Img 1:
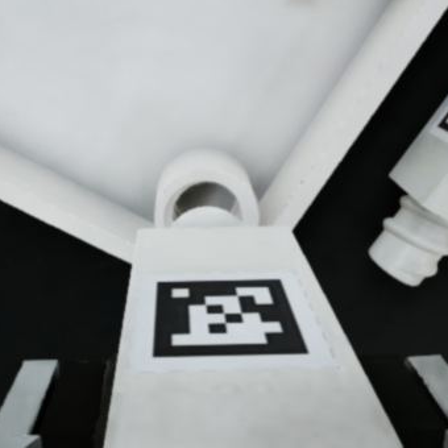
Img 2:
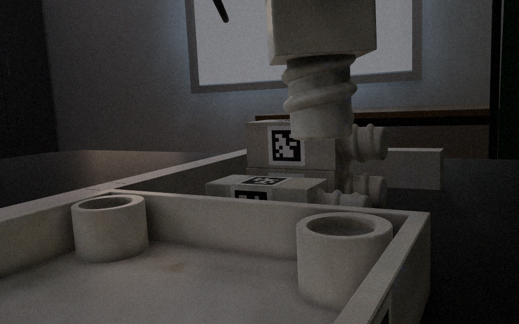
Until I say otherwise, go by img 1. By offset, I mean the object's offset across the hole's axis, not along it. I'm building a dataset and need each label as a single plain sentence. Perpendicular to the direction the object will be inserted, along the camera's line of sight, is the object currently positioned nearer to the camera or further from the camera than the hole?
It is positioned nearer to the camera.
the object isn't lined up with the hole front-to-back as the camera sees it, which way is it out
forward, toward the camera
